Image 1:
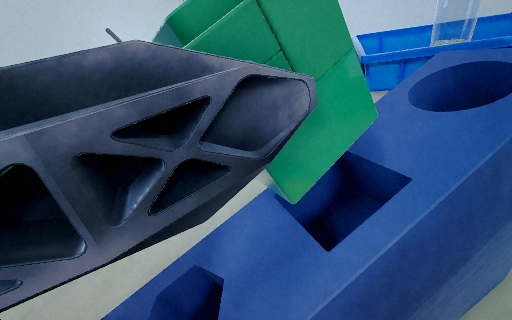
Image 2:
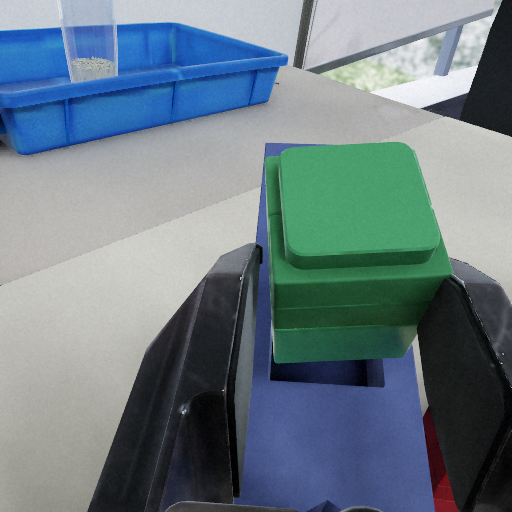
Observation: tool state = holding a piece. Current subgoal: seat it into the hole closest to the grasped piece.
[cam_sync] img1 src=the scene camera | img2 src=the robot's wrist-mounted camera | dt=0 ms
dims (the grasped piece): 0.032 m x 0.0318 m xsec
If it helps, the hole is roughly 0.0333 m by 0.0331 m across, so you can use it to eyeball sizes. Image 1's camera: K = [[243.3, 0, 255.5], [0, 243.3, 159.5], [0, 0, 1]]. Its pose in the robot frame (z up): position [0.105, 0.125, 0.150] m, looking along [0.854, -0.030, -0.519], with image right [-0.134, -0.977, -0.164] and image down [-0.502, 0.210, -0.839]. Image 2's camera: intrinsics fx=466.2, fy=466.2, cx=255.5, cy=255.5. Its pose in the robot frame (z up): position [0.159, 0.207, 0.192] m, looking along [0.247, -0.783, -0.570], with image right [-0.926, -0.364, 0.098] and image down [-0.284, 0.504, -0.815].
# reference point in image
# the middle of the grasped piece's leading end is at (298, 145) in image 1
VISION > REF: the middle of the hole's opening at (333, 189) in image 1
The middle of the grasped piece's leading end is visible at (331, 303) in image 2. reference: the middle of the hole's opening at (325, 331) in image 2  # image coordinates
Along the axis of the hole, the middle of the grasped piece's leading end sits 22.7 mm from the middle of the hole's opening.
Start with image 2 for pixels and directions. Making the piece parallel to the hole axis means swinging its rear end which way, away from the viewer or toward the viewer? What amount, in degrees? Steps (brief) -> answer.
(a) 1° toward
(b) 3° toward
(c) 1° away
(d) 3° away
If it were straight, the piece would be seen about 32° from end-on
It's seen about 29° from end-on
Its rear end leans 32 - 29 = 3° toward the viewer, so its leading end points away from the viewer
Final answer: d
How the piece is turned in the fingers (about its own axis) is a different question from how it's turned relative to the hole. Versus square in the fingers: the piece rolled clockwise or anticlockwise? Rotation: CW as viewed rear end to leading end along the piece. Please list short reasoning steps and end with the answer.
Across its leading end, its midline runs from (270, 305) to (392, 300)
Square in the fingers, that would run from (270, 300) to (393, 305)
So it's rolled about 6° anticlockwise
Final answer: anticlockwise
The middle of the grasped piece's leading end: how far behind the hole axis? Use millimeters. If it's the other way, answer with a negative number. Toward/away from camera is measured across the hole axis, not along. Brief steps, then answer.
Image 2: leading end at (331, 303), hole at (325, 331)
Image 1: leading end at (298, 145), hole at (333, 189)
Let g be the gap along the axis, d the offset away from image 2's camera, and s the offset to the right in image 2
s ≈ 0.1 mm
In image 2 it looks 7.7 mm out along the axis: 0.48 g + 0.88 d = 7.7
In image 1 it looks 15.5 mm out along the axis: 0.72 g + 0.16 d - 0.68 s = 15.5
Solving: g = 22.4 mm, d = -3.5 mm
Final answer: -3.5
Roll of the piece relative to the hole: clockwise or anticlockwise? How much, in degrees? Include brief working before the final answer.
Across its leading end, its midline runs from (270, 305) to (392, 300)
Matched to the hole, that would run from (270, 299) to (393, 306)
So it's rolled about 6° anticlockwise
Final answer: anticlockwise, 6°
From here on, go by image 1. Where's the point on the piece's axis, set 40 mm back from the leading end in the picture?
(215, 9)
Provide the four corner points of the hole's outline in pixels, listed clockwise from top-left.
(273, 196), (336, 146), (413, 179), (328, 253)
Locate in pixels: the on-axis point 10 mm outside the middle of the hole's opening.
(323, 168)
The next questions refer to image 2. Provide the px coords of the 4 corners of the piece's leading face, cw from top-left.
(267, 255), (381, 250), (405, 357), (274, 364)
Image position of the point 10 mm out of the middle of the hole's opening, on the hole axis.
(328, 315)
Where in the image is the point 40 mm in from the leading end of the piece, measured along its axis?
(351, 204)
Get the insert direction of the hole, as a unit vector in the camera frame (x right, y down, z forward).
[0.03, 0.60, 0.80]
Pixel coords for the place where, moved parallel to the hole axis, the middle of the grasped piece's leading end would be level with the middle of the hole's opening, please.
(323, 342)
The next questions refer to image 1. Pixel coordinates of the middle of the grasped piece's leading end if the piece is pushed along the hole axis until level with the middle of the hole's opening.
(324, 195)
